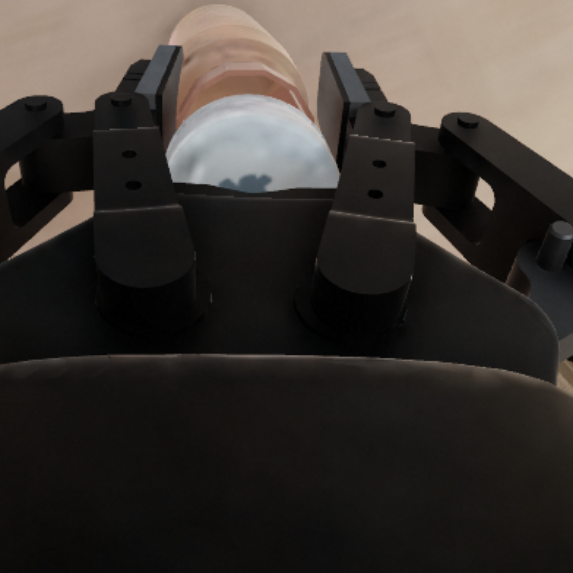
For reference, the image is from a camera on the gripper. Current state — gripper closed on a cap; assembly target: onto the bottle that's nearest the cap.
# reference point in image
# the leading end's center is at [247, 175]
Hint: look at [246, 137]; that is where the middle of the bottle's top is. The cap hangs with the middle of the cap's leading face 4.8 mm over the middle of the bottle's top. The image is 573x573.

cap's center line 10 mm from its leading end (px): [249, 189]
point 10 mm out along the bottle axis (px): [248, 148]
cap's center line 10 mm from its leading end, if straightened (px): [250, 190]
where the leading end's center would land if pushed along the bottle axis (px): [246, 169]
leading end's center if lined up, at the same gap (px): [247, 142]
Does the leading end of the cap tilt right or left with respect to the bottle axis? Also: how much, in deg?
right, 2°
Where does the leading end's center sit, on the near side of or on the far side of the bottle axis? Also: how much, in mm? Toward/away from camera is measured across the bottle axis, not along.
far side, 8 mm
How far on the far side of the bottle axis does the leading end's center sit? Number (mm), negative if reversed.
8
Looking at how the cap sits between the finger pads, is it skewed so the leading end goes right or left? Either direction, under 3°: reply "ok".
ok
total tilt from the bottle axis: 3°
